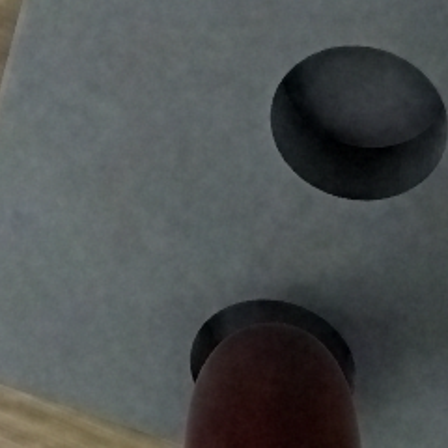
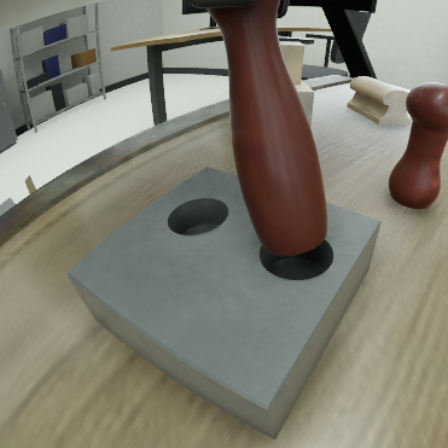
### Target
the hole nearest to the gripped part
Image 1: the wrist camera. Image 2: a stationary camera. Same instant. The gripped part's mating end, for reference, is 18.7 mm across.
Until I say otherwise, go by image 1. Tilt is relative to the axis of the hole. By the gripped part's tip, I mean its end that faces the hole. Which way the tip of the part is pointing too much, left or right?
It points too much to the left.
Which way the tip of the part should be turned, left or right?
It should be turned to the right.
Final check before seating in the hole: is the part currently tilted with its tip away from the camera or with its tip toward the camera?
It is tilted with its tip 18° away from the camera.
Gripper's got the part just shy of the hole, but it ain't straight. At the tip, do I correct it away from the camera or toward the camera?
Toward
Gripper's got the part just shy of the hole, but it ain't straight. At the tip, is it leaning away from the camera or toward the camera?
Away
